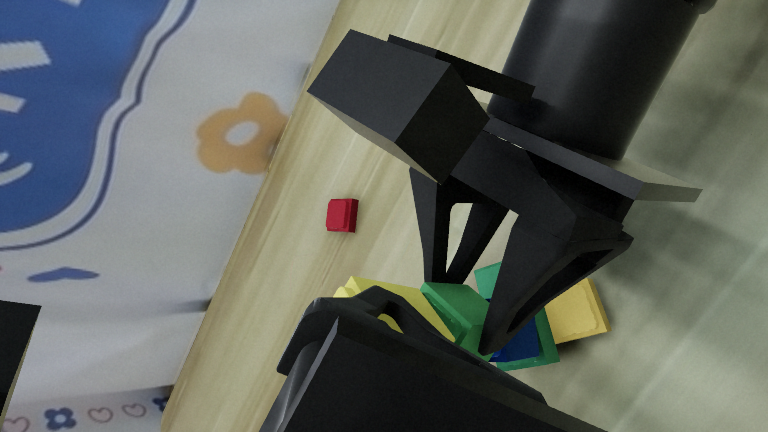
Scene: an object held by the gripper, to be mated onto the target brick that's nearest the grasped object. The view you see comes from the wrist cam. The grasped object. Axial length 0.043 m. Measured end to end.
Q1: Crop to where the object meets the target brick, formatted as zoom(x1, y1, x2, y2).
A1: zoom(320, 260, 490, 430)
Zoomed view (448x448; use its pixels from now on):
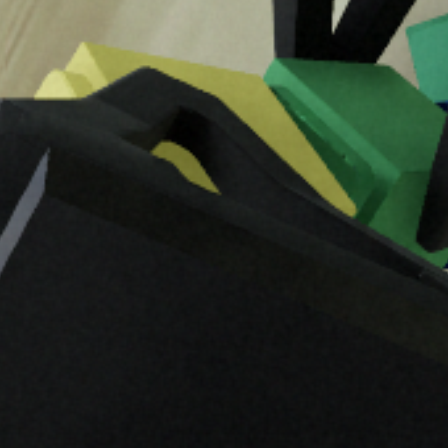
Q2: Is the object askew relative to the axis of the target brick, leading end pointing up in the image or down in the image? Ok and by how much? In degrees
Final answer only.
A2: down, 7 degrees
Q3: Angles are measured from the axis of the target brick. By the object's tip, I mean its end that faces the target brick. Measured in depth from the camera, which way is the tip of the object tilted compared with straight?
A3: Toward the camera
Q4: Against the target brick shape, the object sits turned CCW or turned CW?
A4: CW
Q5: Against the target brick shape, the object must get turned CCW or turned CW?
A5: CCW
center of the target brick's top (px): [272, 187]
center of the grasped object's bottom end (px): [257, 209]
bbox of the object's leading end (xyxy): [170, 74, 361, 354]
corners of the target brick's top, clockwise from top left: [259, 75], [365, 176], [285, 305], [189, 197]
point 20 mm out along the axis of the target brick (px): [193, 192]
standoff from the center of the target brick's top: 4 mm
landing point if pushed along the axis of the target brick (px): [271, 208]
